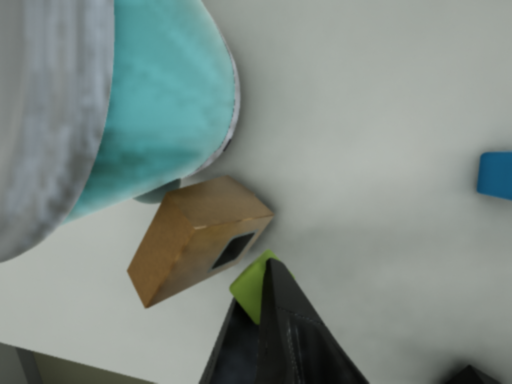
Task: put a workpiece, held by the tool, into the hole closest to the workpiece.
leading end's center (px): (249, 266)
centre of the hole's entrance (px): (234, 249)
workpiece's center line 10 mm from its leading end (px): (260, 279)
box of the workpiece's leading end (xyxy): [226, 246, 268, 289]
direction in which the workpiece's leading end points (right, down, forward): [-0.67, -0.71, 0.20]
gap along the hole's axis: 1.55 cm
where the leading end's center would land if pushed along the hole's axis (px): (233, 247)
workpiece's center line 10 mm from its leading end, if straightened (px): (260, 279)
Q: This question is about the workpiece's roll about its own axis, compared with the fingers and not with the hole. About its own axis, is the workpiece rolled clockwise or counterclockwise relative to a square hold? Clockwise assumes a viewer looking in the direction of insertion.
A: clockwise
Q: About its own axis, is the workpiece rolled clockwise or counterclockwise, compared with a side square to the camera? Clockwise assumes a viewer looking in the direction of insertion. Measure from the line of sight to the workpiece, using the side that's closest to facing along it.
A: counterclockwise
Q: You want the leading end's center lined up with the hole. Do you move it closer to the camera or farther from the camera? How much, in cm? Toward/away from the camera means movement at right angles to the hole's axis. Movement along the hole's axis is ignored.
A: Can't tell exactly from this view: somewhere between 0.30 cm closer and 0.70 cm farther. I'd look again from closer, or from another side.
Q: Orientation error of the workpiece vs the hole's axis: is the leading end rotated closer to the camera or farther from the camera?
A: closer
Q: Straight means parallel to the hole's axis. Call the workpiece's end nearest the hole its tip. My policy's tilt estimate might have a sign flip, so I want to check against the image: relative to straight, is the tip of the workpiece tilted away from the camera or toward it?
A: The tip is tilted toward the camera.
